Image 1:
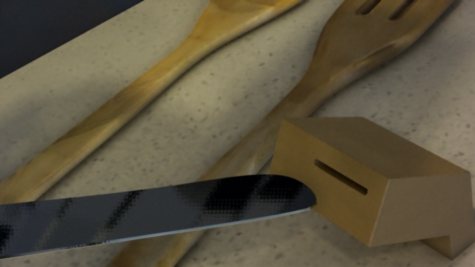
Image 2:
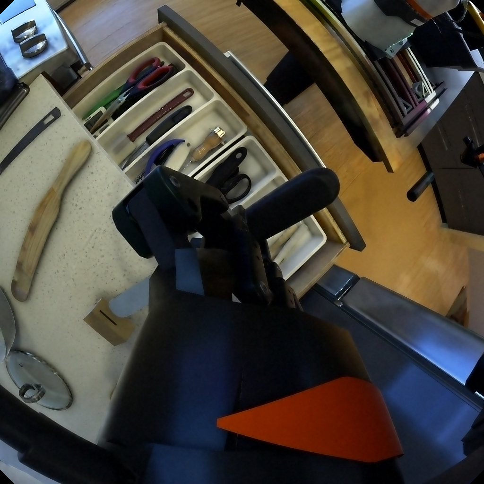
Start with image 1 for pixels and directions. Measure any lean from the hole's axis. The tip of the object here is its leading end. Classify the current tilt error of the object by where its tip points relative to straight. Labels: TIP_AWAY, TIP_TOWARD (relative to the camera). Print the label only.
TIP_TOWARD
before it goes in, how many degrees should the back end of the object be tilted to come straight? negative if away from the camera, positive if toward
+6°
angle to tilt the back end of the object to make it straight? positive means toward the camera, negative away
+6°
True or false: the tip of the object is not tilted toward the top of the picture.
False
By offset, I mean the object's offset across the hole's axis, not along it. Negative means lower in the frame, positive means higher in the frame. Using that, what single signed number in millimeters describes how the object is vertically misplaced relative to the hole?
-3.2 mm
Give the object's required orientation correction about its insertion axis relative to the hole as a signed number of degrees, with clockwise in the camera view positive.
-4°
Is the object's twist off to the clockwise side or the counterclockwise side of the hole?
clockwise
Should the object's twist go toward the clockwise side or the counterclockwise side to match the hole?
counterclockwise
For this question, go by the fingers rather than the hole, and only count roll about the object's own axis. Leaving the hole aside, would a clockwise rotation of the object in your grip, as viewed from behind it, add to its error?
Yes
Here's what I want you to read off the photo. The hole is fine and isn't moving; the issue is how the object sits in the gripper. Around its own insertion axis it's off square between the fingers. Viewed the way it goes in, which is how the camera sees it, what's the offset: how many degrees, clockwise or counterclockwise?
5 degrees clockwise
